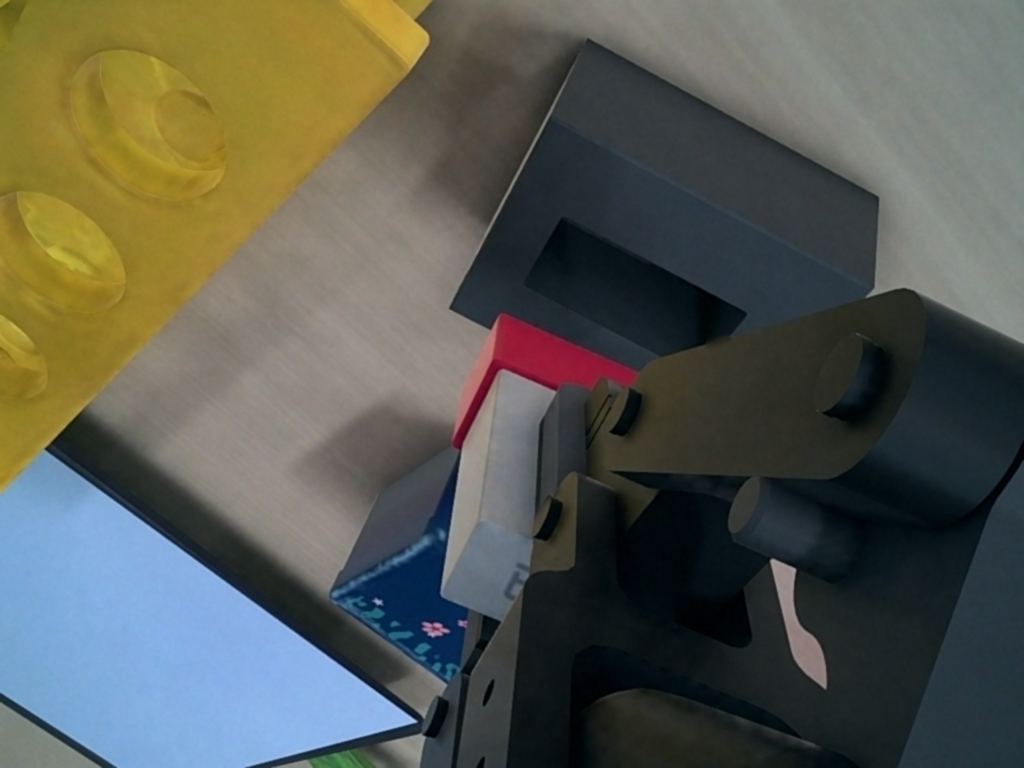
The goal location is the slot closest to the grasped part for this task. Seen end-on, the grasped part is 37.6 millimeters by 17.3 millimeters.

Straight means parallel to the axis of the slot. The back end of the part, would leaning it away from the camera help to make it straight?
Yes

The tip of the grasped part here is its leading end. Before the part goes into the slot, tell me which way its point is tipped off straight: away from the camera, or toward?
Away

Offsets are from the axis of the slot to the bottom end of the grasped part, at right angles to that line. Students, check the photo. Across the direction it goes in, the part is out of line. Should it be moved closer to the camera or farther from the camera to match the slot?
Closer

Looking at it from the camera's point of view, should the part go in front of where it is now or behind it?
front

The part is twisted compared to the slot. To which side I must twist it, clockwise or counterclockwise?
Clockwise

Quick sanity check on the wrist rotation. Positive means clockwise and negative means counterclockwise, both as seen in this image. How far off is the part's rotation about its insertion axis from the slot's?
-2°

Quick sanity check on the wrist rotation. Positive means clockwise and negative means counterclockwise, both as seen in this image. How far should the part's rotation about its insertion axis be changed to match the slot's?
2°

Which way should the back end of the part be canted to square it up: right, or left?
It should be canted left.

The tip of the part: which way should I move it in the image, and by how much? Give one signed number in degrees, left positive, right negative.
-8°

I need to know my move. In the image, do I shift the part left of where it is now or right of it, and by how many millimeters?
Right of it, 4.6 mm

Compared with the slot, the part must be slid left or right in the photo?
Right
